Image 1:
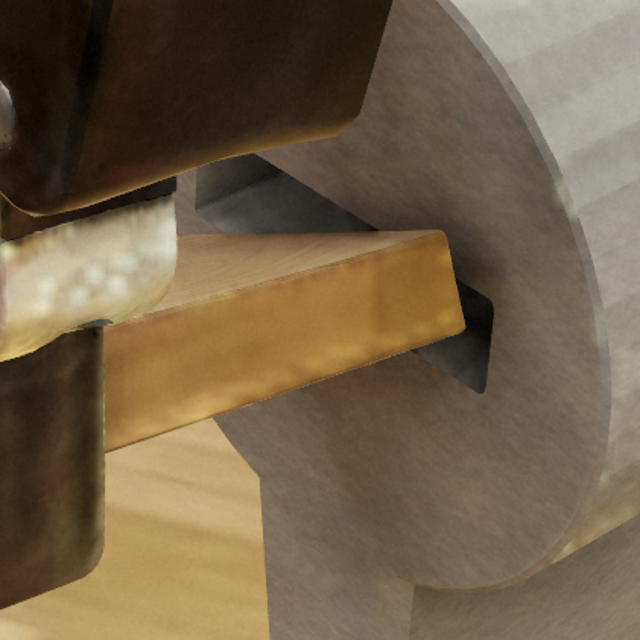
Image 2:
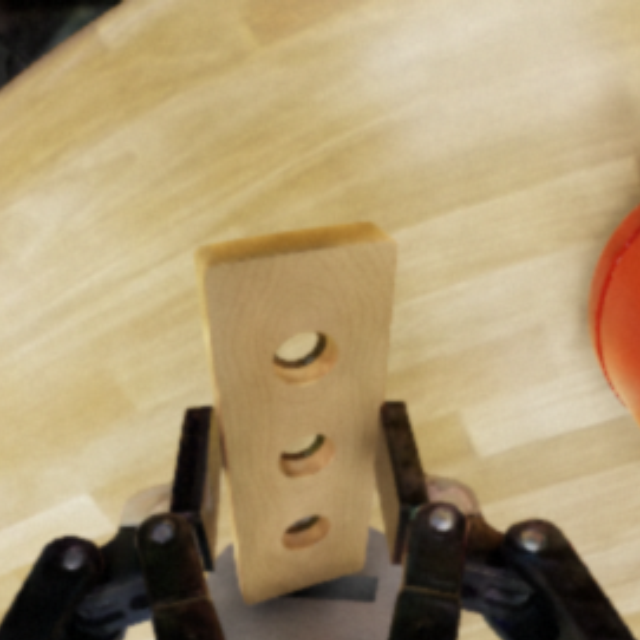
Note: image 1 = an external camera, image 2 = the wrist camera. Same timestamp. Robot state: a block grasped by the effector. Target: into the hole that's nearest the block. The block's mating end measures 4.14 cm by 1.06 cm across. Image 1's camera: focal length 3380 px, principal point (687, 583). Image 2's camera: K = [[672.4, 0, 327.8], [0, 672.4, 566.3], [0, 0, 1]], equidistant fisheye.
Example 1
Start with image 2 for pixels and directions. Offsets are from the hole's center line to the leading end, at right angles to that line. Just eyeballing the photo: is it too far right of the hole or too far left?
It's too far left.

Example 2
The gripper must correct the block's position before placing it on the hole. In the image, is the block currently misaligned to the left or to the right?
To the left

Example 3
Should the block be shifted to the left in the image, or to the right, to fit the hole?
It should be shifted to the right.

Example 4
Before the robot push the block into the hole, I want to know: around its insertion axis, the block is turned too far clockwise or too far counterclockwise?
Too far counterclockwise

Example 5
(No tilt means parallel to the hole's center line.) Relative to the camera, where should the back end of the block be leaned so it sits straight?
Away from the camera

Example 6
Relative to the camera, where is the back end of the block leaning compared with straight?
Toward the camera

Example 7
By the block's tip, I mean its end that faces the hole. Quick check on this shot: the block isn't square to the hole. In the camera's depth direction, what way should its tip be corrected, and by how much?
Toward the camera, 8°
